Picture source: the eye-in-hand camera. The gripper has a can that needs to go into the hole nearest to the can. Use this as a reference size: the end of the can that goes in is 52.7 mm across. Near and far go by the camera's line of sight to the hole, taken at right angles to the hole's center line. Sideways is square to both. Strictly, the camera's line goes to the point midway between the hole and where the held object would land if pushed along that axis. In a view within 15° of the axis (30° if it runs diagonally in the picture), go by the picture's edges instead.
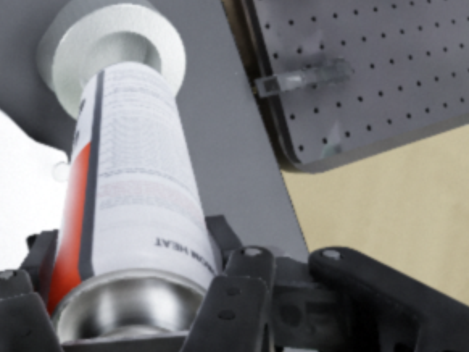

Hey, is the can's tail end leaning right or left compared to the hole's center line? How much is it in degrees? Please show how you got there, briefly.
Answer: Leading end at (127, 103)
50 mm back along its center line: (129, 154)
If it were straight, that would be at (151, 151)
The difference has a component of 20.8 px left
At about 2.16 px/mm, that's 20.8 / 2.16 = 9.6 mm
Its tail end leans asin(9.6 / 50) = 11° that way, so its leading end points right
Answer: left, 11 degrees
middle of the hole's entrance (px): (121, 71)
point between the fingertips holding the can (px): (134, 250)
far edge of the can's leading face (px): (145, 139)
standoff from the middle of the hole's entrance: 37.4 mm
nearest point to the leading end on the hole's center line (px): (135, 97)
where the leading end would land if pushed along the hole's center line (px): (114, 76)
